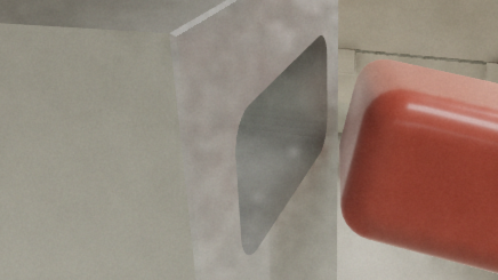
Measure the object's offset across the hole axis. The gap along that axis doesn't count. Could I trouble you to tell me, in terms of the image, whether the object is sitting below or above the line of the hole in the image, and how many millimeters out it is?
Above, 2.8 mm

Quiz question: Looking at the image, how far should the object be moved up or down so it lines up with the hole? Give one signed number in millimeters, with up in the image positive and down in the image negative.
-2.8 mm

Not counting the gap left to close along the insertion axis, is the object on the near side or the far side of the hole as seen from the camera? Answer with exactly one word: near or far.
far

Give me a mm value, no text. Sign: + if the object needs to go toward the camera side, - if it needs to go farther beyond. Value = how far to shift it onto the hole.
11.5

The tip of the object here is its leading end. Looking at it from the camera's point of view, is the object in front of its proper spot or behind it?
behind

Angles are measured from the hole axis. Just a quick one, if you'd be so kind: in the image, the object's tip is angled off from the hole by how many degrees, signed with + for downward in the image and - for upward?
-6°

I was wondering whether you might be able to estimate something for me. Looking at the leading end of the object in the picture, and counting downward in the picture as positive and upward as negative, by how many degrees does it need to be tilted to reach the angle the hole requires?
+6°

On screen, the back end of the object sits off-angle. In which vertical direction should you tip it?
Up

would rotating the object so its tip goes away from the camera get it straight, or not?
yes

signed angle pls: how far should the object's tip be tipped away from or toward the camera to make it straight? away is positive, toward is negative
+17°
